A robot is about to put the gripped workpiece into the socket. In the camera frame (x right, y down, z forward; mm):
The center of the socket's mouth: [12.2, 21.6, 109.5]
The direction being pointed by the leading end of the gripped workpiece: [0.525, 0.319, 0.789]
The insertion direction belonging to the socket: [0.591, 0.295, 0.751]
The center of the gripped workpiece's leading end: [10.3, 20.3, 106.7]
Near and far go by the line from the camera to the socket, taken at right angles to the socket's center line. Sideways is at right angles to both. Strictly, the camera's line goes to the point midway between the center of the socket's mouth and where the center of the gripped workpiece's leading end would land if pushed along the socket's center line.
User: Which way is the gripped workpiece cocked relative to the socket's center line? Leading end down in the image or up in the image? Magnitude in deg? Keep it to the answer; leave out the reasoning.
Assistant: 2 degrees down

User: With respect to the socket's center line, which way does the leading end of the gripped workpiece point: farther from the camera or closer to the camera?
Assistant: Farther

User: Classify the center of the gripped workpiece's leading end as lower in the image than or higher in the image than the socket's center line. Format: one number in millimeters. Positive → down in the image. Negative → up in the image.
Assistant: -0.3
